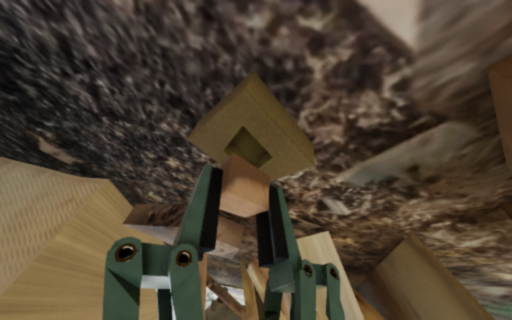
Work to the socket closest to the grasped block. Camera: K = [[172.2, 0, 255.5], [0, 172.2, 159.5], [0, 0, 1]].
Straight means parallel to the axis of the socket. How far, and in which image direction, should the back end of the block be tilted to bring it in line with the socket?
7.0° to the left
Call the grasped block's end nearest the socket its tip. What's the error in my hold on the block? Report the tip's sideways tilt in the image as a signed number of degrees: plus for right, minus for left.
-7.0°
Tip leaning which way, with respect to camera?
Toward the camera.
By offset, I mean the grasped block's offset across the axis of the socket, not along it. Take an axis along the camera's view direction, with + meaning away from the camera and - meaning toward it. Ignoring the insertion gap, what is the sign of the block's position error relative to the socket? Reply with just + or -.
-
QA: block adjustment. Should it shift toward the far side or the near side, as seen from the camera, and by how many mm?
Far side, 7.2 mm
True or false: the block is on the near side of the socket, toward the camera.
True
